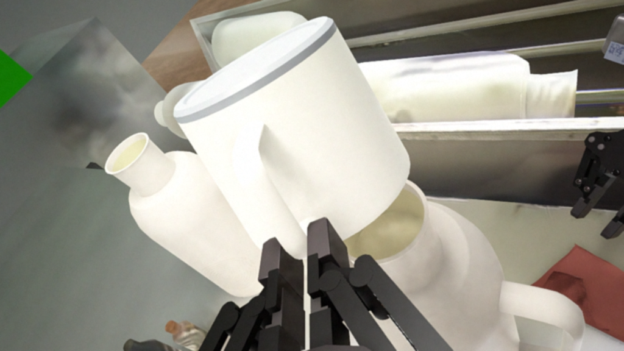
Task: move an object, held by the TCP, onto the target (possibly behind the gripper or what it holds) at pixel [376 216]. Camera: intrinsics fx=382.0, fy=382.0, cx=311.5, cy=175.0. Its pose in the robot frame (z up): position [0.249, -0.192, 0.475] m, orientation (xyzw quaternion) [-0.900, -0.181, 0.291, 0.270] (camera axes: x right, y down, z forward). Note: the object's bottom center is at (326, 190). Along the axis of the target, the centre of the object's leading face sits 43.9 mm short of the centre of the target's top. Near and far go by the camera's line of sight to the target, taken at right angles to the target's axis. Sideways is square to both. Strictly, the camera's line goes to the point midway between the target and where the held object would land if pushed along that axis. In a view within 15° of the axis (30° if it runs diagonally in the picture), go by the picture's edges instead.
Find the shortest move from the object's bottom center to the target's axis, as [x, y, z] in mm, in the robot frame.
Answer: [8.2, 13.3, 0.0]
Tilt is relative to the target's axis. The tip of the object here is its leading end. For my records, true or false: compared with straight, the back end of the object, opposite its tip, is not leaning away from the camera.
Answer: False
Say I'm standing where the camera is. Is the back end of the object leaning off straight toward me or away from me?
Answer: Away
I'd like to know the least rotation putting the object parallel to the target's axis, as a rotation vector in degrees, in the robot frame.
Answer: [13, 13, 0]
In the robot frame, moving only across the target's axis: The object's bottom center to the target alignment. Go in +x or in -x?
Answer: +x
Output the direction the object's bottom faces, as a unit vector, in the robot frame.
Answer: [0.22, -0.22, -0.95]
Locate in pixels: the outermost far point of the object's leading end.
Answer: (308, 161)
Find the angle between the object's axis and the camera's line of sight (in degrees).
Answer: 61.6
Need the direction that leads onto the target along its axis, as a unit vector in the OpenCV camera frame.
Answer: [0.42, 0.59, 0.68]
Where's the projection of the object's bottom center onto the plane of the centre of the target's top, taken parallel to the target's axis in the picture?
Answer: (355, 231)
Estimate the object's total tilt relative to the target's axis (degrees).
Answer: 18.2
